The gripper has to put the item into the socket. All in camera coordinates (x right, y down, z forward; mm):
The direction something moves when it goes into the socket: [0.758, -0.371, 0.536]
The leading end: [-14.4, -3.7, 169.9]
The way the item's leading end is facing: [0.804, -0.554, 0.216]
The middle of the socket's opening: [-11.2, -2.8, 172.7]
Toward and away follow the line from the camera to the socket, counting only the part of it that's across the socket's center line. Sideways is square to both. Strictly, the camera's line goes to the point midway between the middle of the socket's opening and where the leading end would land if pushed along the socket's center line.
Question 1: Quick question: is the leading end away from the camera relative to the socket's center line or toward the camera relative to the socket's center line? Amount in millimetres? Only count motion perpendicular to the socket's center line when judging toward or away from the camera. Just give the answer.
Toward, 0.9 mm
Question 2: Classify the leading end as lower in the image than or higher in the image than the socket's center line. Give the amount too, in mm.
Higher, 2.2 mm
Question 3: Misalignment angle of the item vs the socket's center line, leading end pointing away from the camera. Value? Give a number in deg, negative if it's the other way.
-19.3
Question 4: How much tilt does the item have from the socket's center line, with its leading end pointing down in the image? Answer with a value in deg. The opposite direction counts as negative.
-9.4
